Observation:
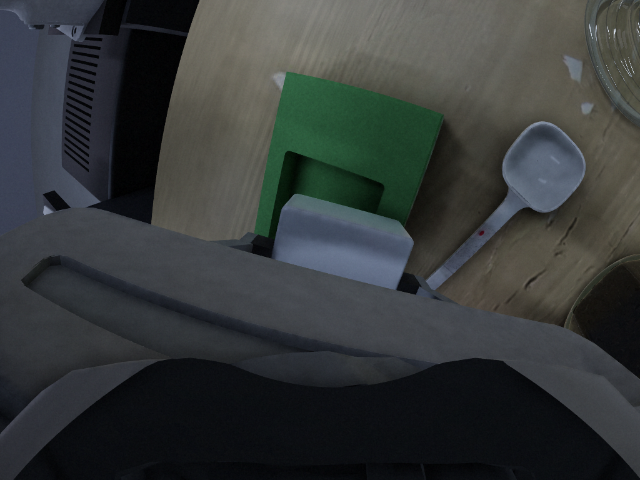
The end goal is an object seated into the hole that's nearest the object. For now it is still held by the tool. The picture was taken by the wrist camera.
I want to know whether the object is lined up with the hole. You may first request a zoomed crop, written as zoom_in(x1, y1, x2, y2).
zoom_in(170, 90, 480, 400)
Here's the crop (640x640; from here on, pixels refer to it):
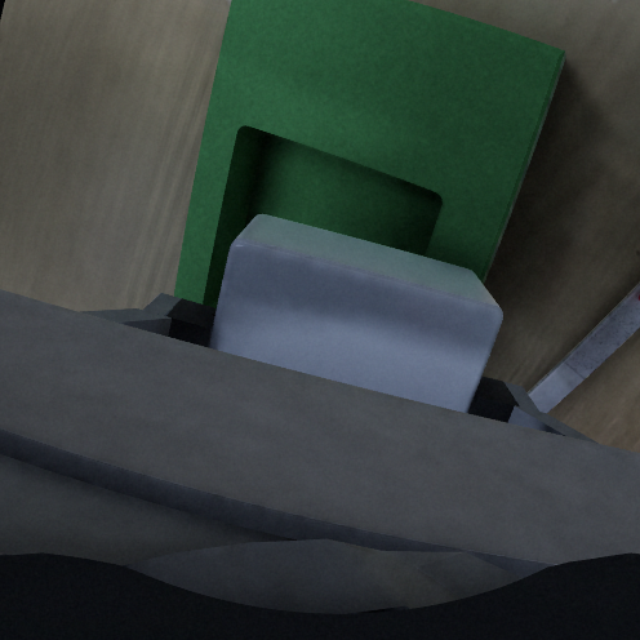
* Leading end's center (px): (338, 346)
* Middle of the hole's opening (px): (309, 258)
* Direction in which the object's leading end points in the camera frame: [0.06, -0.32, 0.95]
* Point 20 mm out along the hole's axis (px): (276, 281)
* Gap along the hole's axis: 13 mm
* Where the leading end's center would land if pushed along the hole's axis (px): (355, 326)
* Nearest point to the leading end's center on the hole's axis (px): (288, 273)

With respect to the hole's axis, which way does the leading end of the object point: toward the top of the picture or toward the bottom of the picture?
Down

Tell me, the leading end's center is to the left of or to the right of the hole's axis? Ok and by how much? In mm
Right, 13 mm

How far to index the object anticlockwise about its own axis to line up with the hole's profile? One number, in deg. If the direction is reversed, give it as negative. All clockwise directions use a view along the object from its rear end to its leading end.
-2

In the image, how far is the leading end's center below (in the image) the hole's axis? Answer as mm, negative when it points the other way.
17

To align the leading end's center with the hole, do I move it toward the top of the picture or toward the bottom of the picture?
Up
